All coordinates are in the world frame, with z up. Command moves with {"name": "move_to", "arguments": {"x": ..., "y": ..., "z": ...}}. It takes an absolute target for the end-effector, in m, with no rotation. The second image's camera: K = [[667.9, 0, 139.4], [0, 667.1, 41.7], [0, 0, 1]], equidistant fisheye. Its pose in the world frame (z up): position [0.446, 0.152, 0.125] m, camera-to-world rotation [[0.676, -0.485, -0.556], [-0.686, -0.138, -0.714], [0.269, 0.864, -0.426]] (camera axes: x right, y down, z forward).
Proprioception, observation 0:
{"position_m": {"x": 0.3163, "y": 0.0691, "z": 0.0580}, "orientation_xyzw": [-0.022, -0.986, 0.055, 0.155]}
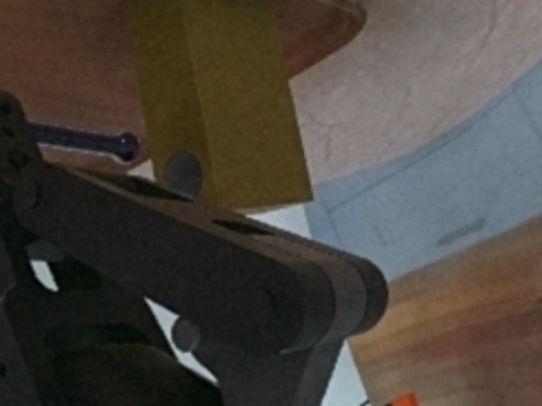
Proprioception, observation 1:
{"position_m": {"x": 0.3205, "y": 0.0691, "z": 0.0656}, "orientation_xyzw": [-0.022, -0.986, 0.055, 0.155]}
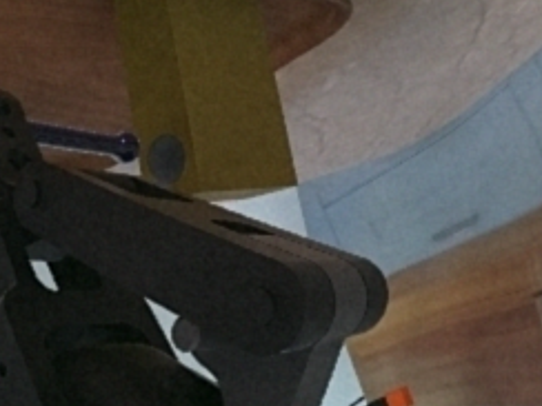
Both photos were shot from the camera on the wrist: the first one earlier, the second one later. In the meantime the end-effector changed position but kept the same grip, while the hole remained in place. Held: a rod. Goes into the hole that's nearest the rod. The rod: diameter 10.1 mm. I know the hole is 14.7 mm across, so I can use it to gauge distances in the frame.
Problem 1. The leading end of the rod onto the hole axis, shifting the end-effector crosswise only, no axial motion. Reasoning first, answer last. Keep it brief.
Now at {"x": 0.3205, "y": 0.0691, "z": 0.0656}
Move by {"x": 0.0019, "y": 0.0000, "z": 0.0042}
x: 0.3205 + 0.0019 = 0.3224
y: 0.0691 + 0.0000 = 0.0691
z: 0.0656 + 0.0042 = 0.0698
So: {"name": "move_to", "arguments": {"x": 0.3224, "y": 0.0691, "z": 0.0698}}
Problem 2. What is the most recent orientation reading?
[-0.022, -0.986, 0.055, 0.155]
